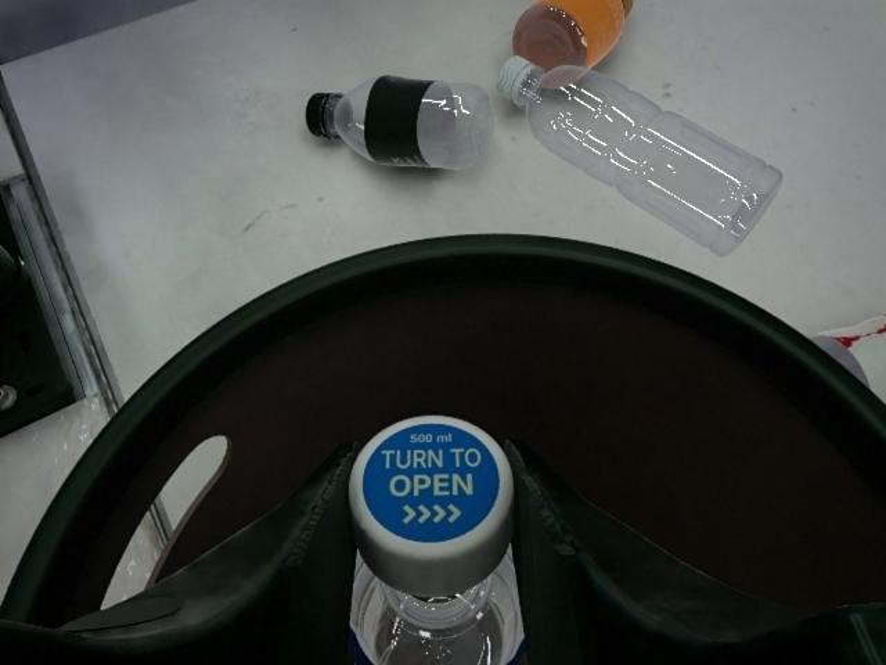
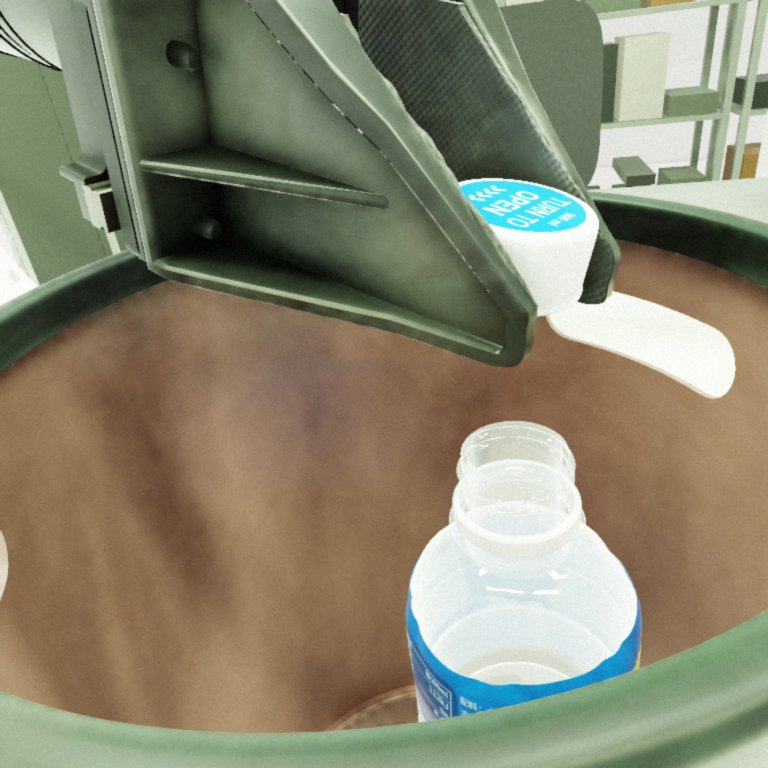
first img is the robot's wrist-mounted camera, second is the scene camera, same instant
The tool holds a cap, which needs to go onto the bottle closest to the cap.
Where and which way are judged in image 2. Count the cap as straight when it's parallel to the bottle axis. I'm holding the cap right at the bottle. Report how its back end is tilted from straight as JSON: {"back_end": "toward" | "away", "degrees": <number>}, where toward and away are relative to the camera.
{"back_end": "toward", "degrees": 6}
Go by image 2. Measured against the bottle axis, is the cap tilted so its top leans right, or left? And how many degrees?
12° right
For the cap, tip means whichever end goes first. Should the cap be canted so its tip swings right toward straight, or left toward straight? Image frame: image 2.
Right
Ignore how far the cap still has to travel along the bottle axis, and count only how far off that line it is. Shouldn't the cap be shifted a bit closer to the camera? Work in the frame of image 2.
Yes
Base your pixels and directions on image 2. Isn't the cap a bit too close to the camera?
No
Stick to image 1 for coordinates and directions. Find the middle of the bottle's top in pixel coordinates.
[436, 557]
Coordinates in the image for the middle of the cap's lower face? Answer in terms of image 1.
[433, 520]
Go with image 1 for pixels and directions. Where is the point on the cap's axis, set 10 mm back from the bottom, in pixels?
[431, 493]
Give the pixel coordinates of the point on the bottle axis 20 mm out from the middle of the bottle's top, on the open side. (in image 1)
[434, 536]
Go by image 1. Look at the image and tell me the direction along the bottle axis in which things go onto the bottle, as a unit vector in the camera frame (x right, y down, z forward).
[0.01, 0.50, 0.86]
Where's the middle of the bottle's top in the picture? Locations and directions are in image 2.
[514, 449]
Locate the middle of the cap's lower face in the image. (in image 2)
[502, 276]
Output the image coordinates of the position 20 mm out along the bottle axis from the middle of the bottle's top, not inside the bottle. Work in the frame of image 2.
[513, 374]
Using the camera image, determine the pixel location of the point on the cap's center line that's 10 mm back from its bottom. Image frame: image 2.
[512, 229]
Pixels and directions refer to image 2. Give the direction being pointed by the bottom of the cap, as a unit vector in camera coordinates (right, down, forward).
[-0.07, 0.79, 0.61]
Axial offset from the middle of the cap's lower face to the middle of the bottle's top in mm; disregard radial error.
42 mm
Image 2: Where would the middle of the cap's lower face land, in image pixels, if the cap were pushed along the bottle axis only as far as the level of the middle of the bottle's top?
[505, 446]
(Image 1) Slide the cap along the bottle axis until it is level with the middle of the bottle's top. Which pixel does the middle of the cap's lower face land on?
[436, 566]
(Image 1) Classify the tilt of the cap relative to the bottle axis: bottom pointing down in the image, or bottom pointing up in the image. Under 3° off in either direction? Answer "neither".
down
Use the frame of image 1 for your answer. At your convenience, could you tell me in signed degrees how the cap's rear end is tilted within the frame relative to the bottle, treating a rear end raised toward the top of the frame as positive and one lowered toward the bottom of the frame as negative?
+14°
